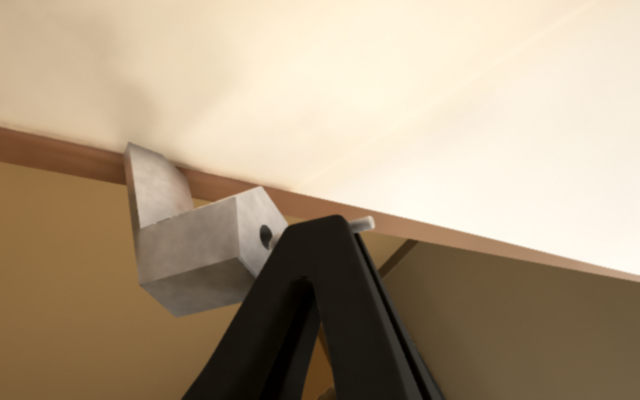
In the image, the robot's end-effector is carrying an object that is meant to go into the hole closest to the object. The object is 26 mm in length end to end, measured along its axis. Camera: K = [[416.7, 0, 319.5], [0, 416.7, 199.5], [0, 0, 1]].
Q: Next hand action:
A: Swing the object's rear end 6 degrees farther from the camera, pivoting on its leading end. Move the object 2.6 mm up in the image and 4.2 mm farther from the camera. Then push it straight in.
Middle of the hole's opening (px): (266, 237)
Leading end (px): (272, 246)
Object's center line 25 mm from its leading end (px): (368, 223)
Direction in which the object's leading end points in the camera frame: [-0.86, 0.24, 0.44]
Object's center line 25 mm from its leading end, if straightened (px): (371, 218)
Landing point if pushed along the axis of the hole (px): (261, 249)
